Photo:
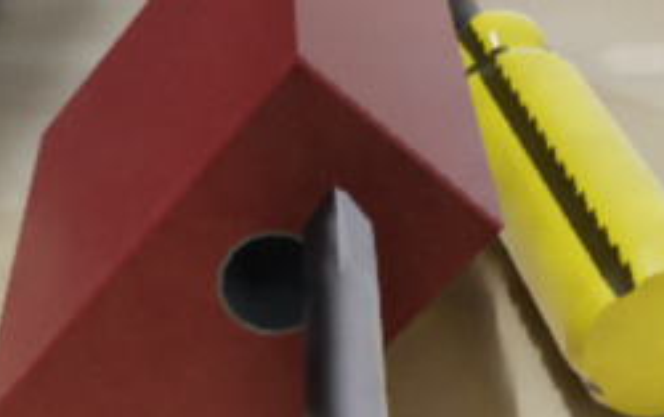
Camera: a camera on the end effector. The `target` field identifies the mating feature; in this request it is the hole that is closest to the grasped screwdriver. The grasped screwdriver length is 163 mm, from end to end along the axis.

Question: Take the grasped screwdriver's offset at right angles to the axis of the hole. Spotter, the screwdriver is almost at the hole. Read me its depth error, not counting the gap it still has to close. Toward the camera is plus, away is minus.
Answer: +11.9 mm
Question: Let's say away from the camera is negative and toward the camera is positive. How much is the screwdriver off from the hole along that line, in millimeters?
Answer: +11.9 mm
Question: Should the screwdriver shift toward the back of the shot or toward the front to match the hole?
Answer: Toward the back
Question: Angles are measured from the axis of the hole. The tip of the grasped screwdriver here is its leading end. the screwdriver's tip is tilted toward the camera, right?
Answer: yes
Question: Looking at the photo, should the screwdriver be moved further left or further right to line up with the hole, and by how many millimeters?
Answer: Further left, 4.7 mm
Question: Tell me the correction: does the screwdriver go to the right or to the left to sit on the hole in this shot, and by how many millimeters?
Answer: To the left, 4.7 millimeters
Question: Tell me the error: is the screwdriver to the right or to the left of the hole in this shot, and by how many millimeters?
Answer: To the right, 4.7 millimeters
